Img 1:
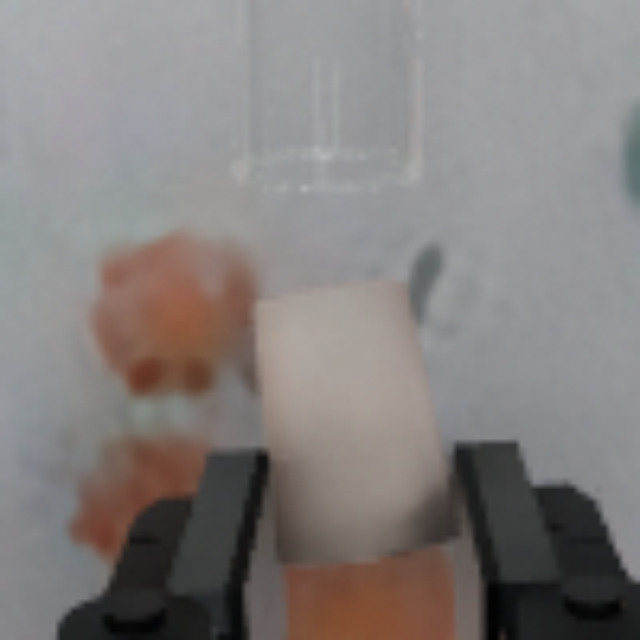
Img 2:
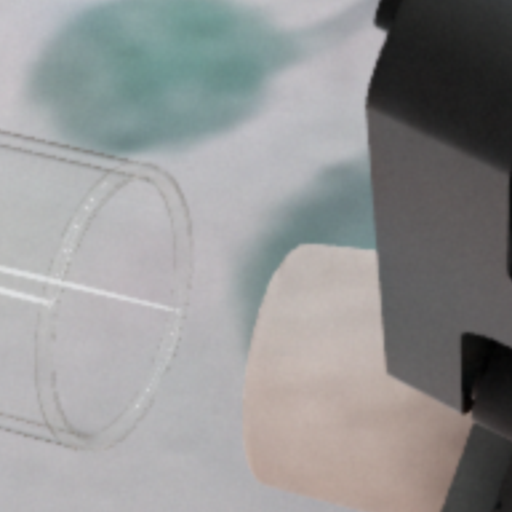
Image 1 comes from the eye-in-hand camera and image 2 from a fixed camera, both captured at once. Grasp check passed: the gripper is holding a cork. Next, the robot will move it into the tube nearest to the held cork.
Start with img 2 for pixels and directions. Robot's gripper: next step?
Tilt the cork's rear end 3° toward the bottom of the picture and 8° toward the viewer, pivoting on its leading end. Shift the cork 1 mm toward the top of the picture and 1 mm toward the viewer. Then slide it straight in.
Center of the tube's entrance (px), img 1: (328, 176)
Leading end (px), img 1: (328, 290)
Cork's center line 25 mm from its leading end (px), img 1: (367, 530)
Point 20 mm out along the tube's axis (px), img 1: (331, 370)
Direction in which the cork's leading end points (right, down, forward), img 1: [-0.16, -0.98, 0.07]
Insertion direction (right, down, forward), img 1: [-0.02, -0.99, 0.13]
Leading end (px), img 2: (280, 363)
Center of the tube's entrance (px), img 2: (123, 309)
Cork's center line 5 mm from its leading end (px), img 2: (353, 377)
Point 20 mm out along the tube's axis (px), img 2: (393, 376)
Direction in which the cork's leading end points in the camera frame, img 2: [-0.91, -0.16, 0.38]
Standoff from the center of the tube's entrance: 12 mm
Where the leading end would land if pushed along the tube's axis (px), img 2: (124, 324)
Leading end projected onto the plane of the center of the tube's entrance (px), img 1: (326, 178)

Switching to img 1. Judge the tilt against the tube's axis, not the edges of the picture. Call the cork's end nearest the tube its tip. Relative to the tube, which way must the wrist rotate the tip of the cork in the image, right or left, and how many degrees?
Right, 8 degrees

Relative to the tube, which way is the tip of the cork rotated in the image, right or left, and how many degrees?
Left, 8 degrees
